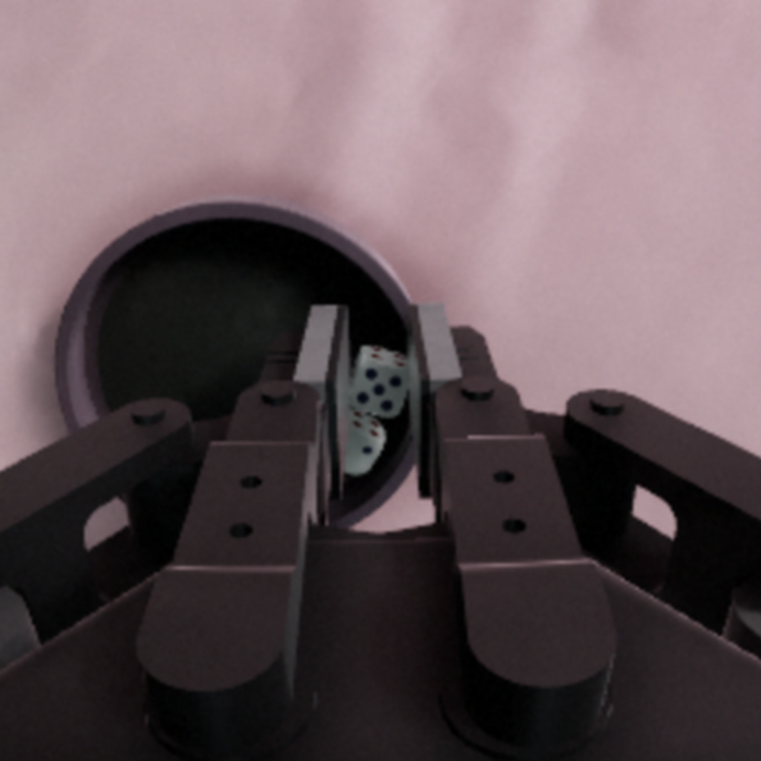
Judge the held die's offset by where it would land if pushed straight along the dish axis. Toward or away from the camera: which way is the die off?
Toward the camera
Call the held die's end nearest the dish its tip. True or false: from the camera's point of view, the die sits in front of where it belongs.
True
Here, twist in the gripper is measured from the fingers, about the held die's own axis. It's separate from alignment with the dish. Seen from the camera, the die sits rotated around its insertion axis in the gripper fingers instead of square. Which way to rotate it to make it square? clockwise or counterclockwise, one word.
counterclockwise
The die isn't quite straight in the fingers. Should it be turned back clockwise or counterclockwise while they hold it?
It should be turned back counterclockwise, 20 degrees.
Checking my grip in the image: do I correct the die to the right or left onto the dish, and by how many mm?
Left, 28.1 mm
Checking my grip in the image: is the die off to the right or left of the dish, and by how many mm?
Right, 28.1 mm
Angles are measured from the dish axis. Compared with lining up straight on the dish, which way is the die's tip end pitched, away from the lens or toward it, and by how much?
Away from the lens, 7°
